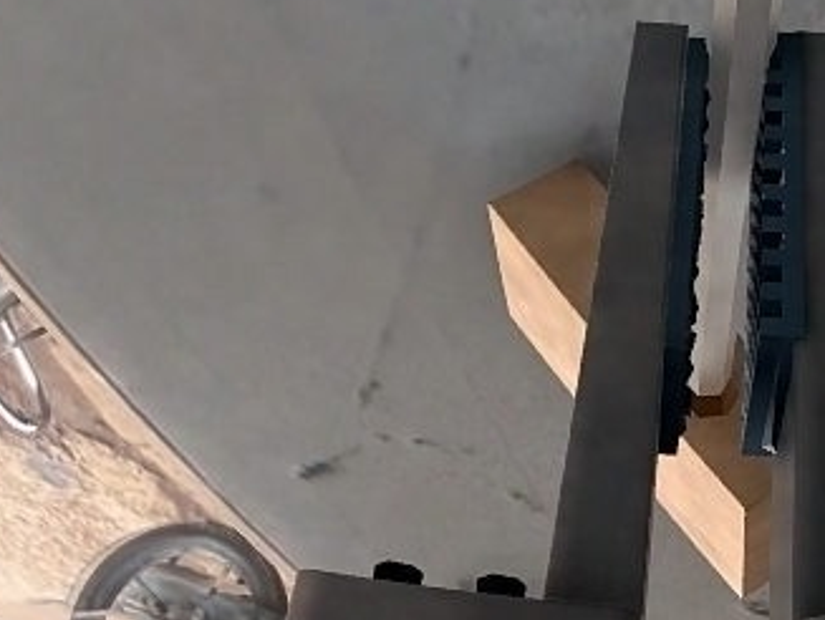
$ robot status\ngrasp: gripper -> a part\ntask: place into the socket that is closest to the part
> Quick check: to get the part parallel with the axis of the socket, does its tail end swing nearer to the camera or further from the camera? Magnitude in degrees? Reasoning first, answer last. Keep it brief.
If it were straight, the part would be seen about 33° from end-on
It's seen about 28° from end-on
Its tail end leans 33 - 28 = 5° nearer to the camera, so its leading end points further from the camera
Answer: 5 degrees further
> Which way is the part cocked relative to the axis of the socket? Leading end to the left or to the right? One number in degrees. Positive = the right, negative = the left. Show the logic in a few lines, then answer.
Leading end at [707, 377]
50 mm back along its center line: [724, 189]
If it were straight, that would be at [703, 165]
The difference has a component of 20.4 px to the right
At about 7.98 px/mm, that's 20.4 / 7.98 = 2.6 mm
Its tail end leans asin(2.6 / 50) = 3° that way, so its leading end points to the left
Answer: -3
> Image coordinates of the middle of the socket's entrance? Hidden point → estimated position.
[710, 395]
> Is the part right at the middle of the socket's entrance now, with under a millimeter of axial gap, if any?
no
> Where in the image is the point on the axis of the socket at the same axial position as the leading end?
[710, 375]
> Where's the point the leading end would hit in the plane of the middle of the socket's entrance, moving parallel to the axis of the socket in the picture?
[707, 396]
